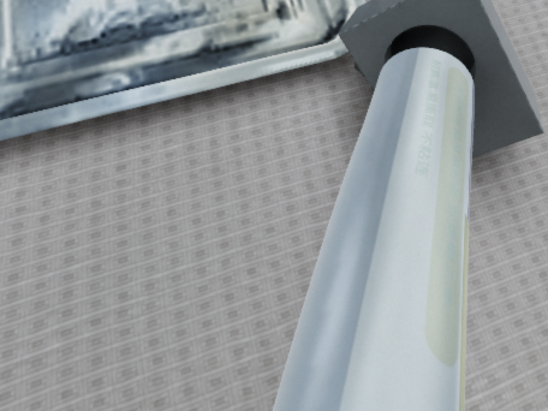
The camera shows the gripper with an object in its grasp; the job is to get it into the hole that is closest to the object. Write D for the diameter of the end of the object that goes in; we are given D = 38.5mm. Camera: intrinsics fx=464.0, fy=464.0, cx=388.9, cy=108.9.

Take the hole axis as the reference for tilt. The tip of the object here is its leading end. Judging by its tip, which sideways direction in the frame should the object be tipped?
Right

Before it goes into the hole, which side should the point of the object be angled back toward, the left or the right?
It should be angled back toward the right.

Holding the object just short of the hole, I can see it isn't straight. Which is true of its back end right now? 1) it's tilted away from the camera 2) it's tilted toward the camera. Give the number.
1

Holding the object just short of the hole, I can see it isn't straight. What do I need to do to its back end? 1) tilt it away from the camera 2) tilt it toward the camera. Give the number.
2

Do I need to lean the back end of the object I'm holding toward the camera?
Yes.
